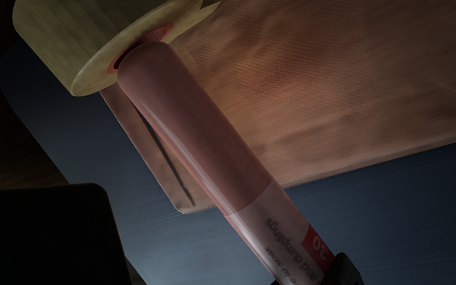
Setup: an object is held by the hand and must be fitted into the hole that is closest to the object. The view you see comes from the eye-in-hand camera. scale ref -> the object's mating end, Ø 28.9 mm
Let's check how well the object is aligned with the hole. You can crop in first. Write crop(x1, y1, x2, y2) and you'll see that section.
crop(0, 0, 270, 270)
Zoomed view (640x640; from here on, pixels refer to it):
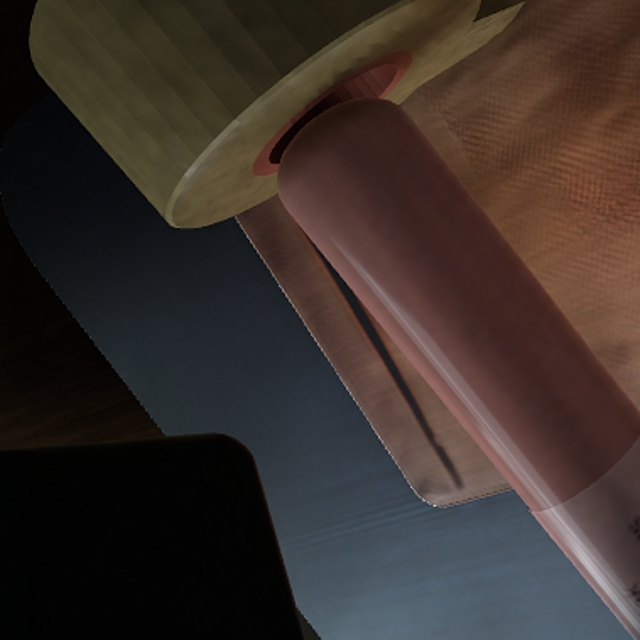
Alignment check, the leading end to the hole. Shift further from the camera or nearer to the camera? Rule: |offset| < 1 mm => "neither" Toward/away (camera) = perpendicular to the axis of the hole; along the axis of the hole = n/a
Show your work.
Leading end at [318, 124], hole at [334, 115]
Gap along the axis ≈ 1.2 mm
Pushed straight in, it lands at [314, 119]
Its miss has a component of 9.1 px nearer to the camera
Scale that way ≈ 1.19 px/mm
Offset = 9.1 / 1.19 = 7.6 mm
Answer: further
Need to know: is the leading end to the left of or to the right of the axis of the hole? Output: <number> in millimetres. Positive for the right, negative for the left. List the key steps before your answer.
Leading end at [318, 124], hole at [334, 115]
Gap along the axis ≈ 1.2 mm
Pushed straight in, it lands at [314, 119]
Its miss has a component of 18.1 px to the left
Scale that way ≈ 5.22 px/mm
Offset = 18.1 / 5.22 = 3.5 mm
Answer: -3.5
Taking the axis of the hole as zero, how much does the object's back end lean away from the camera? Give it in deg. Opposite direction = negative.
-5
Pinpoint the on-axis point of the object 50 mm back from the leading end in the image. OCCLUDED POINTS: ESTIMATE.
[485, 334]
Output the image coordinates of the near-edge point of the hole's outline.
[323, 99]
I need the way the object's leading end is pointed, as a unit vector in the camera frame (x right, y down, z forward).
[-0.61, -0.78, -0.11]
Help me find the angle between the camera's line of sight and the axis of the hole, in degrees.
78 degrees
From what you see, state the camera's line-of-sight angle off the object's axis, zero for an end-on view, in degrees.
73 degrees
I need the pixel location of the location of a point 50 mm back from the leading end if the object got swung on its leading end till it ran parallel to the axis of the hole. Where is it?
[483, 332]
